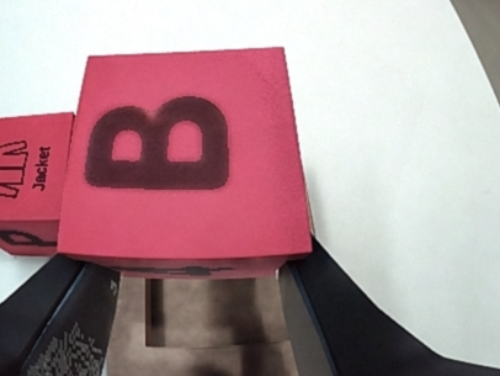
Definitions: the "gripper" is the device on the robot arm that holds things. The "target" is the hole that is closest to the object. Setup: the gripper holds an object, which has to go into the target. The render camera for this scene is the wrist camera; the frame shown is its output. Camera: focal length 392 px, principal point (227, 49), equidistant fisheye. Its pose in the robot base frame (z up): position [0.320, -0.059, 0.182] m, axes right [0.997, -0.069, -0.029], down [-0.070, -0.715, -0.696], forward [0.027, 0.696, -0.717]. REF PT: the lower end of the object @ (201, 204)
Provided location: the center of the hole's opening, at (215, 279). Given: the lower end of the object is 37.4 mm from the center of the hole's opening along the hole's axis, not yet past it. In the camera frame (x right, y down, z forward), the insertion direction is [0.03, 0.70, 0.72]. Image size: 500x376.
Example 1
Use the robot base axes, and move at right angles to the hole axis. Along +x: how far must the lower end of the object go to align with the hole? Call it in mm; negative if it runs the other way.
+1.4

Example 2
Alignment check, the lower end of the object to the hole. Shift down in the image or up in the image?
Down

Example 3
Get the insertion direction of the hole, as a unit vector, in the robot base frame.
[0.00, 0.00, -1.00]

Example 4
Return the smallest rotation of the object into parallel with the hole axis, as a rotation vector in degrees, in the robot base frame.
[-6, 1, 0]

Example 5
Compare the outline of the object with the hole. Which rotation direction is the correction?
Counterclockwise

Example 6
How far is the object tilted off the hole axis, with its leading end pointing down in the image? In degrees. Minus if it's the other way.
-6.0

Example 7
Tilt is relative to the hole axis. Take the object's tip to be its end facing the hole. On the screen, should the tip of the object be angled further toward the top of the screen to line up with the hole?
No

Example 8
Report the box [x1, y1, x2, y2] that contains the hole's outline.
[145, 210, 294, 347]

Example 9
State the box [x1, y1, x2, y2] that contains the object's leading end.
[122, 132, 284, 277]

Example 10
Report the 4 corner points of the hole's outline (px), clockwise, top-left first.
(146, 218), (277, 210), (294, 339), (145, 347)

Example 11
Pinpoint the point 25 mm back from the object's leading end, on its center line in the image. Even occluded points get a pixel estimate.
(192, 179)

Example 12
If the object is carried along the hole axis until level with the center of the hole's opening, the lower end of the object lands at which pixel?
(209, 236)
